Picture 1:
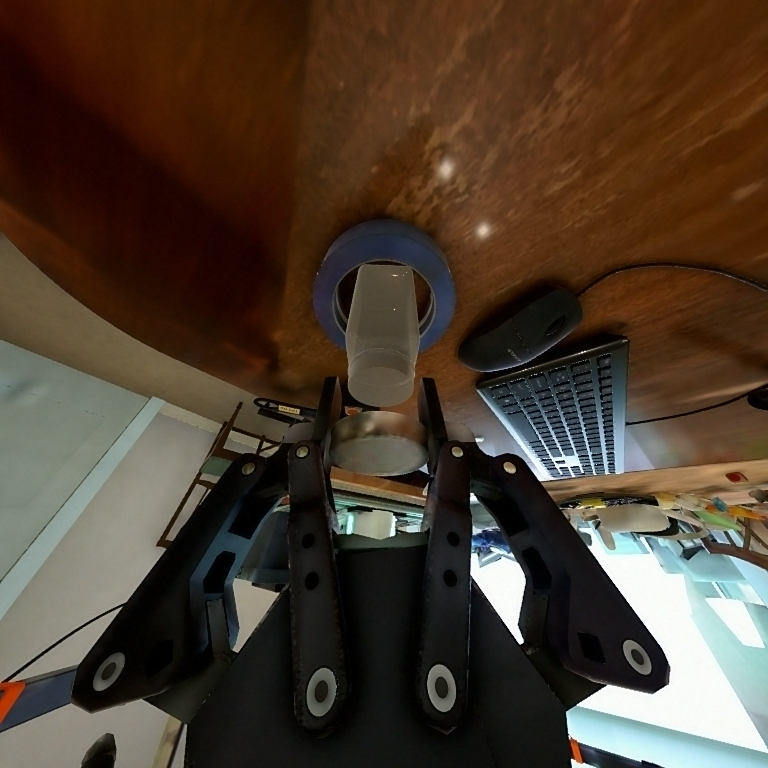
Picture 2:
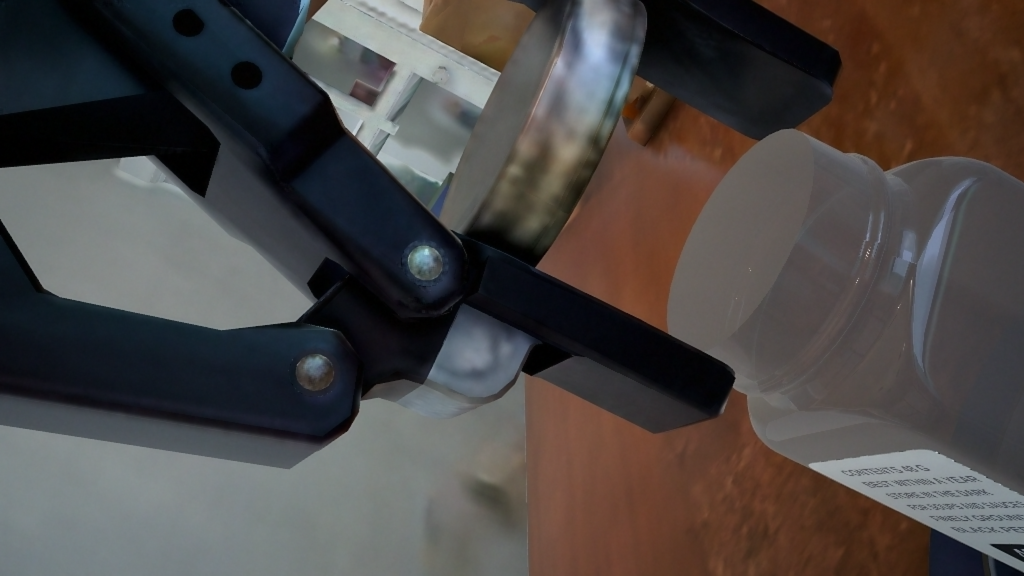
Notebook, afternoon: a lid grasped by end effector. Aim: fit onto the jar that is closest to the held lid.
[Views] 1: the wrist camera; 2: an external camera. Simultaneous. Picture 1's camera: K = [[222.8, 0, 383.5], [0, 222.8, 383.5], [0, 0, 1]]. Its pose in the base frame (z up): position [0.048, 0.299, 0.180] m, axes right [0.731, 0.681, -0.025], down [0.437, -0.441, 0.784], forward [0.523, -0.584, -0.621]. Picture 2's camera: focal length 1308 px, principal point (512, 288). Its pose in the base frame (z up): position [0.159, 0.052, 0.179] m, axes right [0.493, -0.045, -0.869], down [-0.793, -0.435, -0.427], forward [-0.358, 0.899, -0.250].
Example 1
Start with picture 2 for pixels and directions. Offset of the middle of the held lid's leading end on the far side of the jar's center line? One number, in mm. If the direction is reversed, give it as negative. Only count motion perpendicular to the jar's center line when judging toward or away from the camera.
+0.6
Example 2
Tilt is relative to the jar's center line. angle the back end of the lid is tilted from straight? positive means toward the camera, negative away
-3°
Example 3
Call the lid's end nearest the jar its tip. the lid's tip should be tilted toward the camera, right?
no
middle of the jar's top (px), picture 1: (380, 389)
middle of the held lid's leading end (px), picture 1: (379, 437)
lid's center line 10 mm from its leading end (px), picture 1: (378, 458)
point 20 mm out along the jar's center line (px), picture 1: (379, 421)
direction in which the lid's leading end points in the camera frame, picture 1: [0.02, -0.75, 0.66]
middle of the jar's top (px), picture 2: (735, 239)
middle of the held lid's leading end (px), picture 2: (567, 149)
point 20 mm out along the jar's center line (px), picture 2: (618, 178)
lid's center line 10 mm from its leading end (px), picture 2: (504, 117)
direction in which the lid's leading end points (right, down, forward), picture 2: [0.89, 0.42, 0.20]
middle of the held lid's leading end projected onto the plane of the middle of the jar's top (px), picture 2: (734, 237)
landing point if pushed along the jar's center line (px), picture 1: (381, 389)
